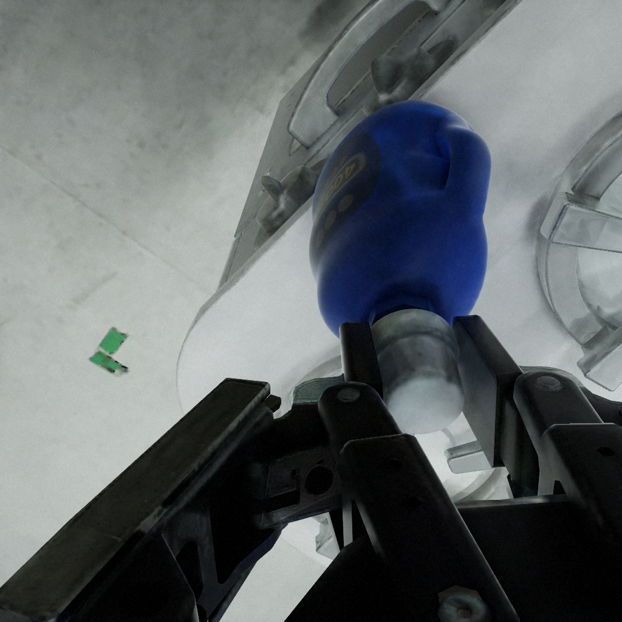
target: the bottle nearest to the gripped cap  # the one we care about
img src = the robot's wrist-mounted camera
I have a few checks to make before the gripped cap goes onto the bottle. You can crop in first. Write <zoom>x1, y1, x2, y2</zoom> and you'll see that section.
<zoom>320, 260, 510, 450</zoom>
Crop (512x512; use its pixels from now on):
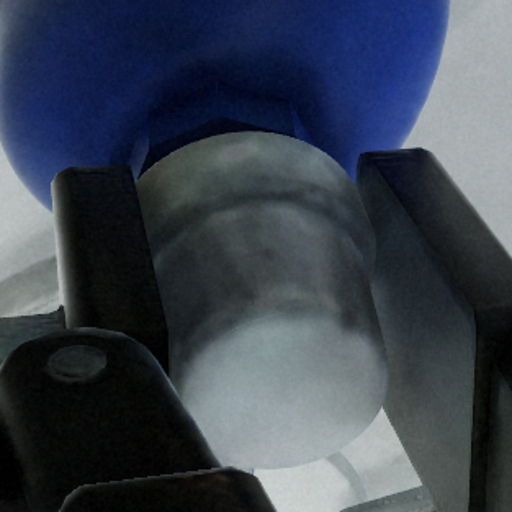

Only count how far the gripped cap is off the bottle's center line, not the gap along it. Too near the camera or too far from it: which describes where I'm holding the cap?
Too far from it.
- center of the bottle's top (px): (226, 202)
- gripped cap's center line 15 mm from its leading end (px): (265, 330)
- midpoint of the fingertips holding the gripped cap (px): (241, 251)
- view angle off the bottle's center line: 35 degrees
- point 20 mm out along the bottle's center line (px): (240, 331)
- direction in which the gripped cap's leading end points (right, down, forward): [-0.05, -0.53, 0.85]
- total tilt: 6 degrees
